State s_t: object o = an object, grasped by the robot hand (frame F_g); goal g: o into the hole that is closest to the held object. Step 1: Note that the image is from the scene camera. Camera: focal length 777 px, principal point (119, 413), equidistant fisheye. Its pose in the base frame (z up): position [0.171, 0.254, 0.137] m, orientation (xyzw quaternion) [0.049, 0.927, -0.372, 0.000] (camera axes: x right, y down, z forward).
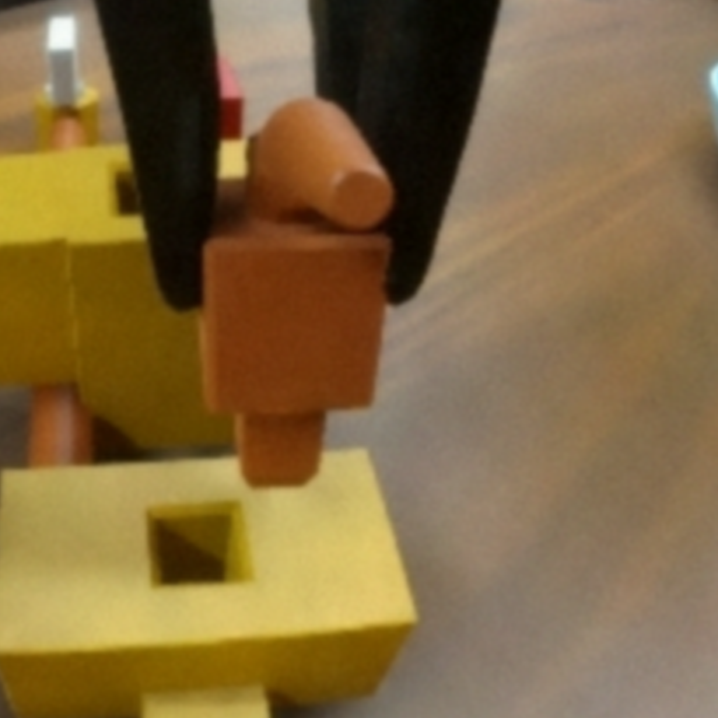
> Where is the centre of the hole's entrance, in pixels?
(198, 543)
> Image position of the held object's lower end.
(274, 471)
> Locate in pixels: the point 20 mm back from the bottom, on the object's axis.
(283, 305)
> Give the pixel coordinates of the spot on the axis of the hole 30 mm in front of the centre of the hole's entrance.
(212, 328)
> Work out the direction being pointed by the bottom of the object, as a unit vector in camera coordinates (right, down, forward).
[0.08, 0.79, 0.60]
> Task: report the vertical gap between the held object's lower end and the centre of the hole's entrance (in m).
0.0064
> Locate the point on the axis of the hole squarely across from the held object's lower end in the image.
(201, 507)
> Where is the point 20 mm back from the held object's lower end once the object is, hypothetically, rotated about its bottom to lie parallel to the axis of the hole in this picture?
(298, 325)
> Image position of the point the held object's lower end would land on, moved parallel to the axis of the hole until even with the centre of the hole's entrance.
(267, 507)
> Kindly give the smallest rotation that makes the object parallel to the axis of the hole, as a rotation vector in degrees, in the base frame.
[-9, -1, 0]
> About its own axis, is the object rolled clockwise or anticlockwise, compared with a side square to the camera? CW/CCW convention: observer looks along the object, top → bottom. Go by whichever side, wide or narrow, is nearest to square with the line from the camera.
anticlockwise
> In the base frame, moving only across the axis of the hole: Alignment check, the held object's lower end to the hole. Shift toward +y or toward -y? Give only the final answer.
+y
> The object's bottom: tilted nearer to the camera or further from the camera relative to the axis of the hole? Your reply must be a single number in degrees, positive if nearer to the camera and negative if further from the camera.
+8
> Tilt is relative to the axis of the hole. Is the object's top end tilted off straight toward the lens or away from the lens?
Away from the lens, 8 degrees.
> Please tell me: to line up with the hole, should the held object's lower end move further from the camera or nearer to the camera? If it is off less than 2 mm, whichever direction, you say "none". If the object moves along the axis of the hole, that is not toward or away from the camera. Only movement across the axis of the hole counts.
nearer
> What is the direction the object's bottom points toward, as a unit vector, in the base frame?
[-0.03, 0.16, -0.99]
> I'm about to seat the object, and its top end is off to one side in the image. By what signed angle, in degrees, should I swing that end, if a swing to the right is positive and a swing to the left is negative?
4°
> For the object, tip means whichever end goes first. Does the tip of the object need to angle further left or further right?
Further left
